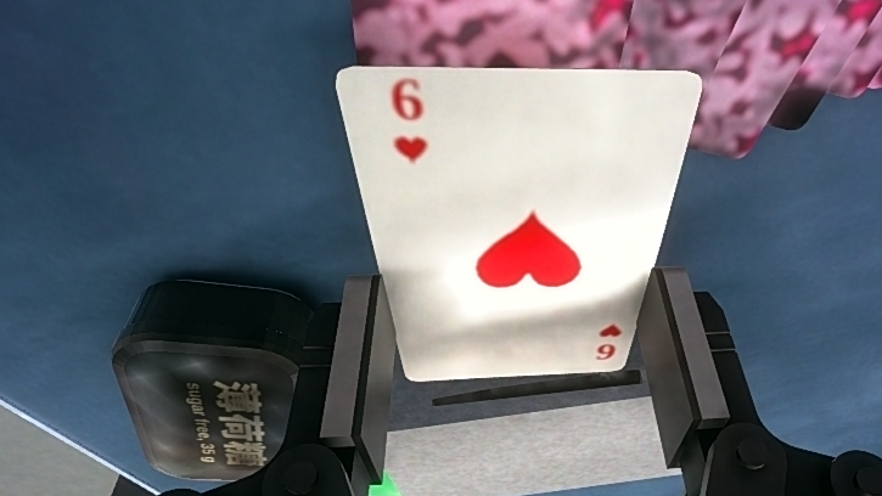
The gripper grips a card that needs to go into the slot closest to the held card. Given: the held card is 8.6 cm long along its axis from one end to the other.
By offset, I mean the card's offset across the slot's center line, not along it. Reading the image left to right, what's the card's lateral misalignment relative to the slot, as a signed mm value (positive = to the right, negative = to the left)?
-4.3 mm

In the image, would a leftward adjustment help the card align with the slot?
No

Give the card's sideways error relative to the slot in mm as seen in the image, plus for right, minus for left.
-4.3 mm

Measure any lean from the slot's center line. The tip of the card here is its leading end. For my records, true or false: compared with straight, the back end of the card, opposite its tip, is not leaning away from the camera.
True

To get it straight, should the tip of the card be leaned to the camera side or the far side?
Lean it 5° to the camera side.

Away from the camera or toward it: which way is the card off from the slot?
toward

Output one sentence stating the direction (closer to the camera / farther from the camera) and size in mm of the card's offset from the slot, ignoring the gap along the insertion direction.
The card is 6.1 mm closer to the camera.

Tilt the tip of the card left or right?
Right

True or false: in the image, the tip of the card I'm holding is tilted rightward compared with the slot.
False
